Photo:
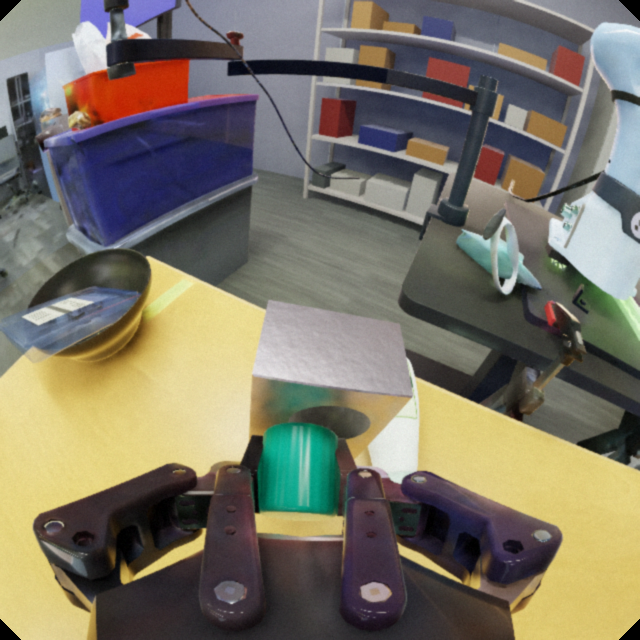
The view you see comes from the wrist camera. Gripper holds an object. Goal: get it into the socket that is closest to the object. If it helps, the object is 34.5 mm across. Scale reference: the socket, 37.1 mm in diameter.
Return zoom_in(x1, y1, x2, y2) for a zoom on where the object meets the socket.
zoom_in(180, 320, 410, 550)
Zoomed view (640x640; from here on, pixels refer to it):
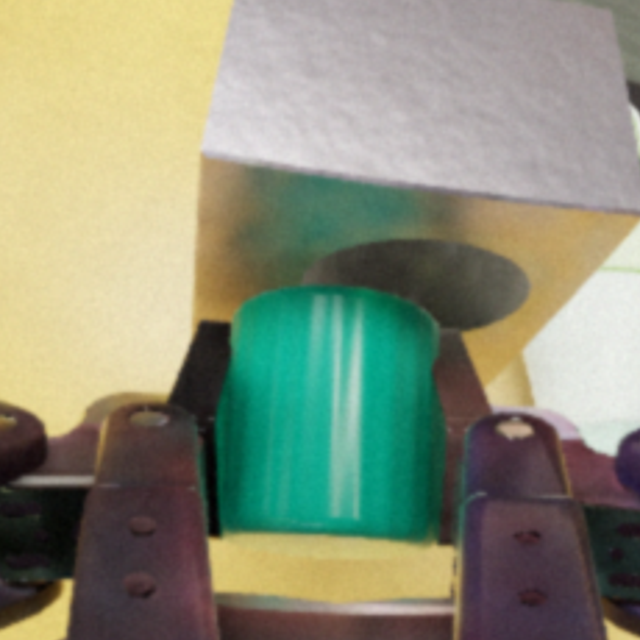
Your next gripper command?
Shift the object 12.9 mm right and 6.6 mm toward the camera. Then guide it straight in.
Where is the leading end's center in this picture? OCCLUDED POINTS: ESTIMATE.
[335, 323]
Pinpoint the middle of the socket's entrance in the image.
[415, 293]
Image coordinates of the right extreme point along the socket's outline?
[529, 295]
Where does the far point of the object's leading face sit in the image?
[338, 358]
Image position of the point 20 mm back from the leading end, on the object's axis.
[329, 436]
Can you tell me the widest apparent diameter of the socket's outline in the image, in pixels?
230 px
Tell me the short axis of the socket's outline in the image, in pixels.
97 px
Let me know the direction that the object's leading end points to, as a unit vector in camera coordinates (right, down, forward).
[0.02, -0.71, 0.70]
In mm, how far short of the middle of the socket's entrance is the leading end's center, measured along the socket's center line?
3.3 mm
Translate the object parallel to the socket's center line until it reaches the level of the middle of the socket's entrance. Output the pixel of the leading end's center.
[337, 306]
